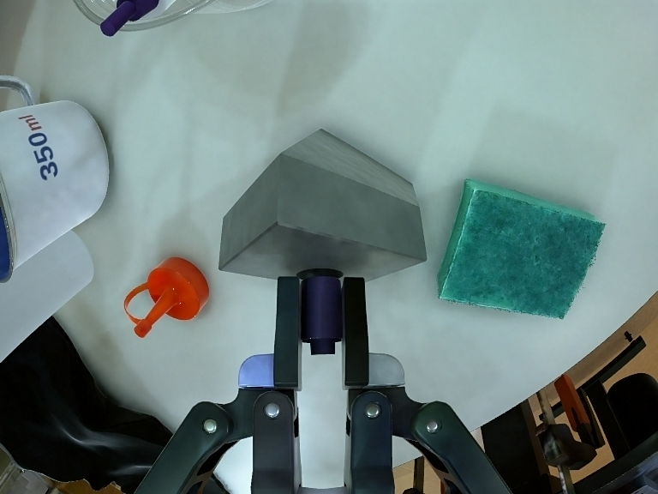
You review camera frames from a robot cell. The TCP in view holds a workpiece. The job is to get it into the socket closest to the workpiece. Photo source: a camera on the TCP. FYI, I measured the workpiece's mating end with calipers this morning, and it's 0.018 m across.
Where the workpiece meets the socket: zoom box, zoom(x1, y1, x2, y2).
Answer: zoom(230, 240, 370, 380)
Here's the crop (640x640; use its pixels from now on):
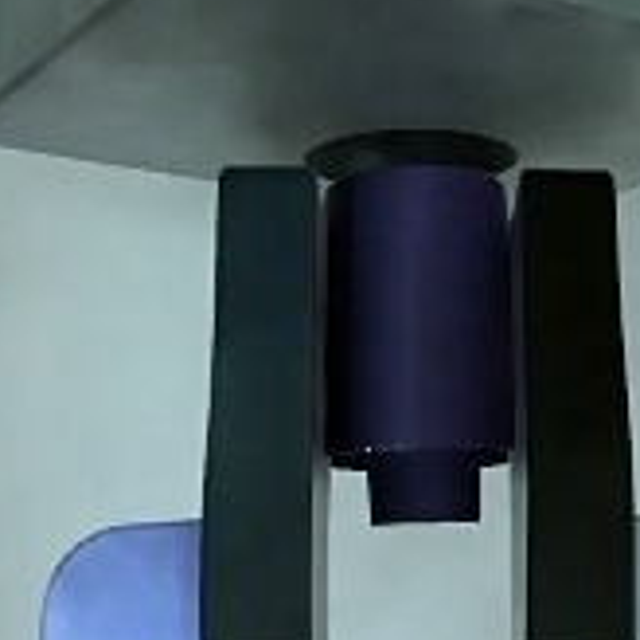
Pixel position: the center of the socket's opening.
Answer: (410, 161)
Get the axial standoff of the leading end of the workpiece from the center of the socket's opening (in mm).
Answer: 3.2 mm
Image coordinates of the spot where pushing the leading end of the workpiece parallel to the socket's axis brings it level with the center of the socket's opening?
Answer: (414, 153)
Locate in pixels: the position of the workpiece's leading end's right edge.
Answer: (506, 187)
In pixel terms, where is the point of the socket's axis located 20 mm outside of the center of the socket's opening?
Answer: (415, 391)
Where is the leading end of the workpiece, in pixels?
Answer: (414, 190)
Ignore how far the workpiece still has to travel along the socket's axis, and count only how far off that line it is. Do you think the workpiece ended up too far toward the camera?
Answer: Yes
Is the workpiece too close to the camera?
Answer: Yes.
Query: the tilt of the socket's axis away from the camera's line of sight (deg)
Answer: 74°
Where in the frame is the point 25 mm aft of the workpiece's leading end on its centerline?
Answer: (424, 486)
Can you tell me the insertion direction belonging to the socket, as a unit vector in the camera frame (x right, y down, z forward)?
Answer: [-0.03, -0.93, 0.36]
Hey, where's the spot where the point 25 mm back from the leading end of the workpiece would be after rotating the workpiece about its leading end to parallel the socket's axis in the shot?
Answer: (422, 487)
